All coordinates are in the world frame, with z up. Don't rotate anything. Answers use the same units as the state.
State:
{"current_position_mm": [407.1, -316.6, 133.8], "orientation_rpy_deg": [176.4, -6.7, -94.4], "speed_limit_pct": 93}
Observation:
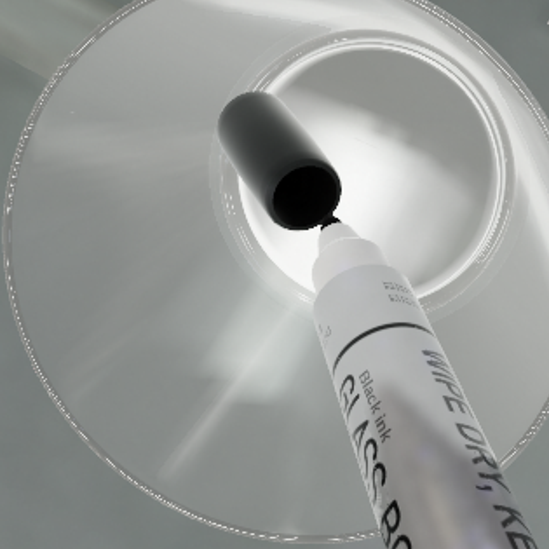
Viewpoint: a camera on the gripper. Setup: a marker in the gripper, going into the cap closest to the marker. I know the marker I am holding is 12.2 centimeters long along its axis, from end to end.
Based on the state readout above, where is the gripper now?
[407.1, -316.6, 133.8]
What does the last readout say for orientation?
[176.4, -6.7, -94.4]
